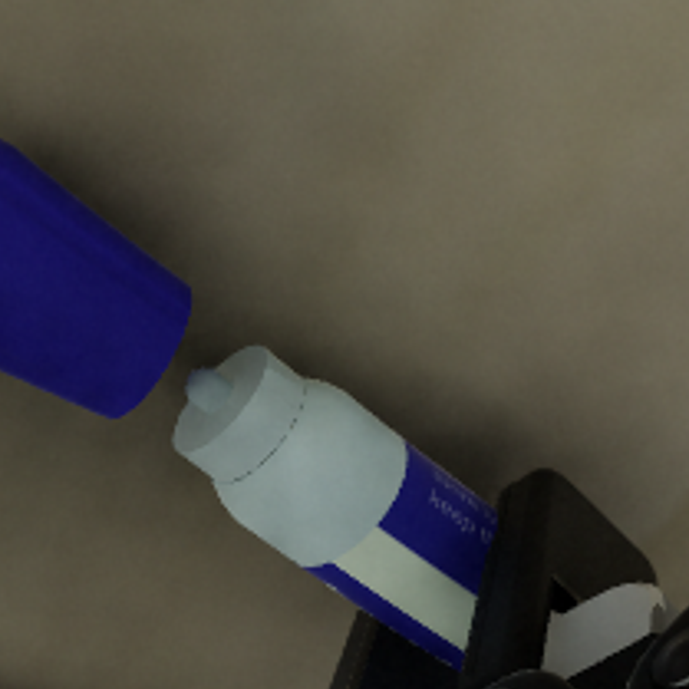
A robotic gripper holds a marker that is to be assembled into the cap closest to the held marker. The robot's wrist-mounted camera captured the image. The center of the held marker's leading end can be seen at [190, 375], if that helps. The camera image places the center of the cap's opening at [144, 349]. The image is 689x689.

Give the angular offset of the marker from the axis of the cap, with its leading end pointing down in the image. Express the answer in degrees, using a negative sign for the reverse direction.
-10

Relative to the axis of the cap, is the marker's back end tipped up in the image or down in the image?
down

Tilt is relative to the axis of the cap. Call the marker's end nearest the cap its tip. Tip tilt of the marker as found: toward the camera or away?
As found, the tip is tilted 3° away from the camera.

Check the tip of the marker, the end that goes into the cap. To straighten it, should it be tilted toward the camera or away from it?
Toward the camera
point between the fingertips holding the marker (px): [510, 578]
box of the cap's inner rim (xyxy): [104, 287, 187, 412]
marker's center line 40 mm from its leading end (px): [463, 581]
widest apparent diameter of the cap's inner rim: 142 px
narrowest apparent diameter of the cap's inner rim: 48 px
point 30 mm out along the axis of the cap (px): [382, 477]
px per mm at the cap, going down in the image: 10.4
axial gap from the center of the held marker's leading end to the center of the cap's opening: 5.4 mm
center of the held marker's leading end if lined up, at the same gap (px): [191, 375]
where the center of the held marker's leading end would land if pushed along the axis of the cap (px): [144, 348]
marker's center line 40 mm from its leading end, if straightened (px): [484, 525]
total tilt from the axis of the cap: 10 degrees
